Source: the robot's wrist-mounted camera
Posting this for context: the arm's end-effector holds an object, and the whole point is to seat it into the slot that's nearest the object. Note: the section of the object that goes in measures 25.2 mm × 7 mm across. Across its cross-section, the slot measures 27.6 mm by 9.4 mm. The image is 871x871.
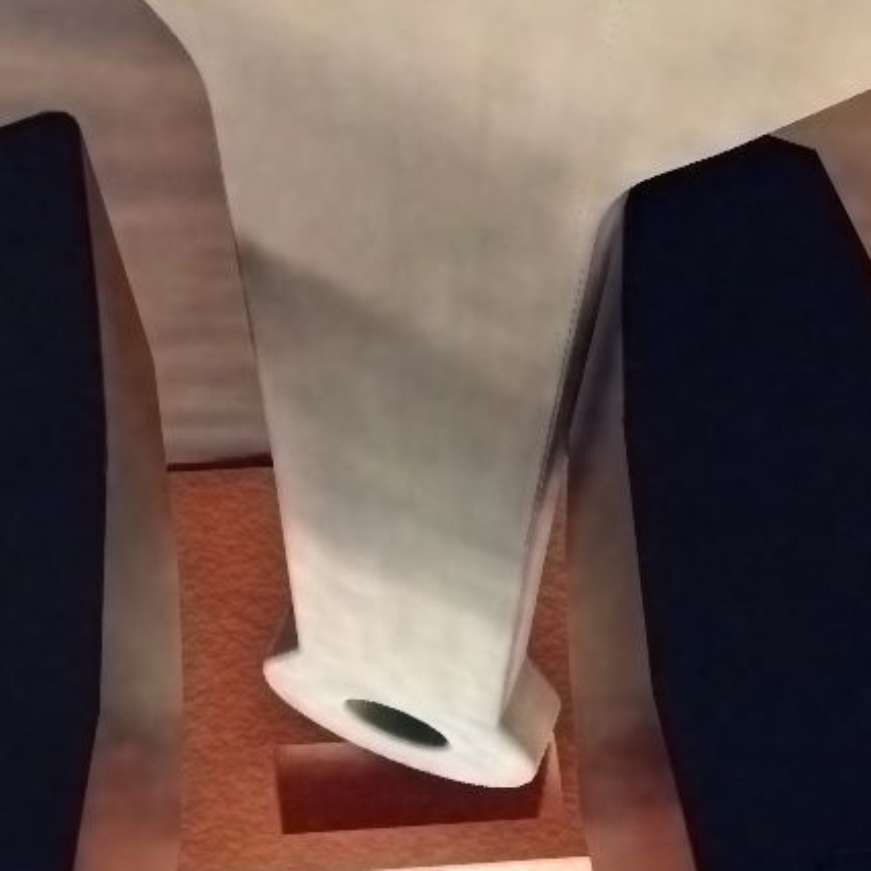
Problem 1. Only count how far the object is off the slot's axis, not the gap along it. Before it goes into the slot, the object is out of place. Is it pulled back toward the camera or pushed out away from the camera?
Pushed out

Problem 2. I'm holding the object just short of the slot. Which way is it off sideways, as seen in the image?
Left.

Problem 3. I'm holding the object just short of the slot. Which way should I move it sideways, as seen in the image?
Right.

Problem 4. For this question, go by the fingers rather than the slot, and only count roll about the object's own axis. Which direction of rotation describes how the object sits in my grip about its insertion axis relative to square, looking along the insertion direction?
Clockwise

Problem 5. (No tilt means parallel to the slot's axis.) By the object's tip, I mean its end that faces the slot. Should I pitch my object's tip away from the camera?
No.

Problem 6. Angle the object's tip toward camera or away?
toward

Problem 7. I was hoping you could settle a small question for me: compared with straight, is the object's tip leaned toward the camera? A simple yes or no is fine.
No

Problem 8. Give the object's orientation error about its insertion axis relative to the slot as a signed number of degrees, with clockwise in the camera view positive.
26°

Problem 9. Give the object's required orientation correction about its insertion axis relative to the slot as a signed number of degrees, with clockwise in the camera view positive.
-26°

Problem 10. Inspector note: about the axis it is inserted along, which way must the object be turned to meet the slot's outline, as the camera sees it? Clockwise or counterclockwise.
counterclockwise
